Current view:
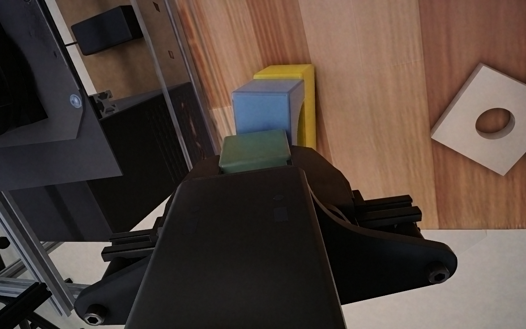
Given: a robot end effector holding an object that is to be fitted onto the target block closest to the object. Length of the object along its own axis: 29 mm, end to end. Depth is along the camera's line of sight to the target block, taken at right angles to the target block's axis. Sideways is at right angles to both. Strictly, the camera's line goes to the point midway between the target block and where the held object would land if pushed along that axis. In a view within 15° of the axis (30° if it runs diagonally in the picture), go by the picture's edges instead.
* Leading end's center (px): [258, 158]
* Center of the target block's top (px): [263, 151]
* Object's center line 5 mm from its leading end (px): [258, 163]
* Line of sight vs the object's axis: 26.5°
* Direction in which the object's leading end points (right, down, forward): [-0.03, -0.46, 0.89]
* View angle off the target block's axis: 32.1°
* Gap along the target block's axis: 7.4 mm
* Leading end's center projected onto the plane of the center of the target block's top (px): [263, 152]
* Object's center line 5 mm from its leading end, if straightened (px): [254, 162]
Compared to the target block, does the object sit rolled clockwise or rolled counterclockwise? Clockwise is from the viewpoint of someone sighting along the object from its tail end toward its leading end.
Counterclockwise
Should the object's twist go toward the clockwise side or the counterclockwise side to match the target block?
clockwise
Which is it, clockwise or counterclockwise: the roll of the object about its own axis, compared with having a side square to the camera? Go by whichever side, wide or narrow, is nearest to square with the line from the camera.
Counterclockwise
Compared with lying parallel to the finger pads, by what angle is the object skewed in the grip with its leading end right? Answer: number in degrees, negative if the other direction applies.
-0.2
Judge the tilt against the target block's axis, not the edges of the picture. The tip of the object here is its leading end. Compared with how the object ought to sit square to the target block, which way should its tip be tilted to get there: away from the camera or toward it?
Toward it
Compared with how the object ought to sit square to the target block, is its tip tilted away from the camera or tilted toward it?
Away from the camera
